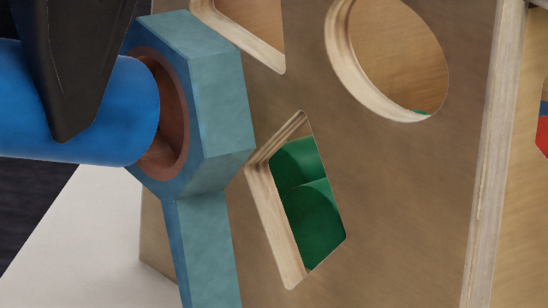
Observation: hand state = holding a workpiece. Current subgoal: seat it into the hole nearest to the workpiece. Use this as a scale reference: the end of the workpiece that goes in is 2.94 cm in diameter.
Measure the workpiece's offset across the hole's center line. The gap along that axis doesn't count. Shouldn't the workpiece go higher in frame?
No
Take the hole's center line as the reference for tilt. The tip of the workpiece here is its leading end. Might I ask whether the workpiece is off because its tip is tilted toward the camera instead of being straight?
No
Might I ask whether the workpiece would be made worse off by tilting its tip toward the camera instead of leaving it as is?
No
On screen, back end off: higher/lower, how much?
Higher, 13.5°
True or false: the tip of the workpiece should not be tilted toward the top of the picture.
False
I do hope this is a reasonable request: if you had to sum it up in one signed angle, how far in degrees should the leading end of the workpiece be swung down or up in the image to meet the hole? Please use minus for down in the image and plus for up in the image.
+13.5°
